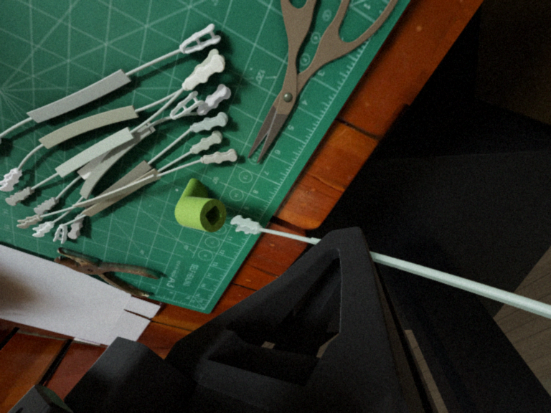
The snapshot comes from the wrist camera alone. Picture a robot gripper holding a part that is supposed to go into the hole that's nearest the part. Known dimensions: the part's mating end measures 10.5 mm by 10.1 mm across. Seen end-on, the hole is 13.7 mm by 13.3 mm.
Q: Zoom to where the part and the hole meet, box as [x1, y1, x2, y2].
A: [170, 170, 280, 280]
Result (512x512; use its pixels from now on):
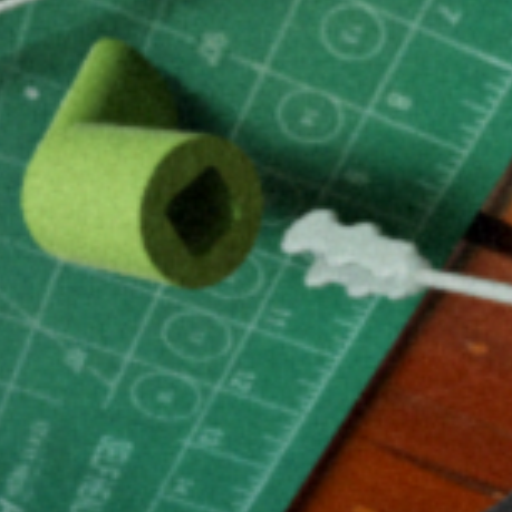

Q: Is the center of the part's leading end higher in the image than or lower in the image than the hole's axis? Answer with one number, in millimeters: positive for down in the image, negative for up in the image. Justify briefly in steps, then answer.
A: Leading end at [307, 244], hole at [204, 212]
Gap along the axis ≈ 27.6 mm
Pushed straight in, it lands at [201, 226]
Its miss has a component of 13.9 px down in the image
Scale that way ≈ 5.46 px/mm
Offset = 13.9 / 5.46 = 2.5 mm
So: 2.5

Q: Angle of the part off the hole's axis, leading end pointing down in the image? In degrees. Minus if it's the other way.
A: -4

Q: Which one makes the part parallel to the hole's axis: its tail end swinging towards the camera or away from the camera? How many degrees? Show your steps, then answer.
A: Leading end at [307, 244]
30 mm back along its center line: [413, 279]
If it were straight, that would be at [443, 268]
The difference has a component of 24.5 px towards the camera
At about 4.22 px/mm, that's 24.5 / 4.22 = 5.8 mm
Its tail end leans asin(5.8 / 30) = 11° that way, so its leading end points away from the camera
So: 11 deg away

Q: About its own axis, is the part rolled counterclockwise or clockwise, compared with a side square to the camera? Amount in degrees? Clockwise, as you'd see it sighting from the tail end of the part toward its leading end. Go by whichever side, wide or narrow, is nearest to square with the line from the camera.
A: 34 deg clockwise

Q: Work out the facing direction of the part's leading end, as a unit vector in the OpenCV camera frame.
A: [-0.65, -0.13, 0.75]

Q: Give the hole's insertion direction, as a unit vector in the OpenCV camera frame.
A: [-0.79, -0.09, 0.61]

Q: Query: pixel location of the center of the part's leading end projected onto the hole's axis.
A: [309, 229]

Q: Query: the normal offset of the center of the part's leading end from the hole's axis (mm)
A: 2.5
